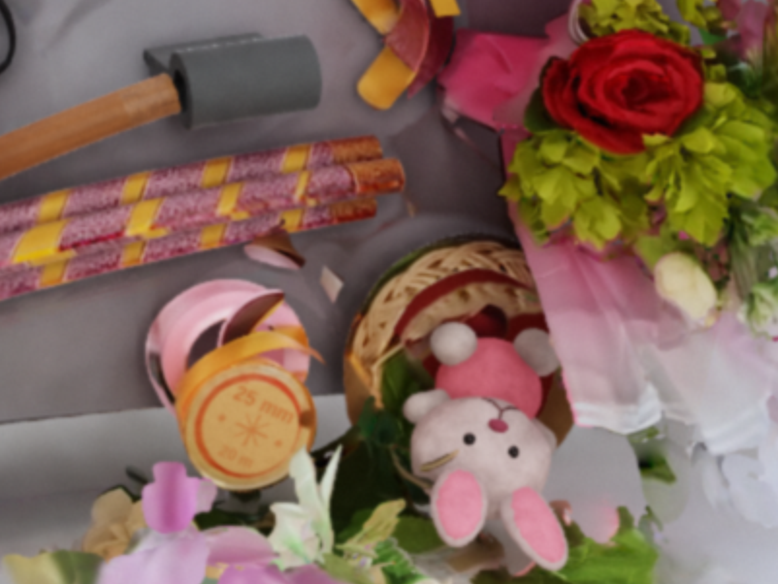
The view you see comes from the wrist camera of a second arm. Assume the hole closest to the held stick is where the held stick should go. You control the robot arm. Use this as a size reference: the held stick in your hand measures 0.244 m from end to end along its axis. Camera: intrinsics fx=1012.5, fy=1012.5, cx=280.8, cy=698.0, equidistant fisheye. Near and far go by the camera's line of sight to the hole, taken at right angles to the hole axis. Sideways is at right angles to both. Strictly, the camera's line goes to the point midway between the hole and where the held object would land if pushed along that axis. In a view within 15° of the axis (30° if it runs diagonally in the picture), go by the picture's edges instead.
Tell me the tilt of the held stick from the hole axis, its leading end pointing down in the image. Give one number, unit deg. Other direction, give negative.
-9.2

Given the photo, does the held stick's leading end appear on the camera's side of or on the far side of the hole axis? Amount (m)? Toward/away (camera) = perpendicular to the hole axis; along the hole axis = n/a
Hard to tell from this view: somewhere between 0.0160 m to the camera's side and 0.0010 m to the camera's side. A closer look or another angle would help.

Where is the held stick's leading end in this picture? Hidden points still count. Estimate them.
(173, 92)

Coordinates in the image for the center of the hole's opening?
(180, 91)

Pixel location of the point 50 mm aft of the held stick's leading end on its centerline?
(60, 133)

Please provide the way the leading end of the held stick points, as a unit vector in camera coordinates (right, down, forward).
[0.91, -0.41, 0.08]

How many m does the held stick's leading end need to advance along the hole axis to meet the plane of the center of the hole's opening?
0.0042 m

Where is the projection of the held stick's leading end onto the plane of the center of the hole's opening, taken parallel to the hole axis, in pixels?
(183, 90)

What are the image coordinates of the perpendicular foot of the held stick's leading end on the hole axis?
(170, 92)
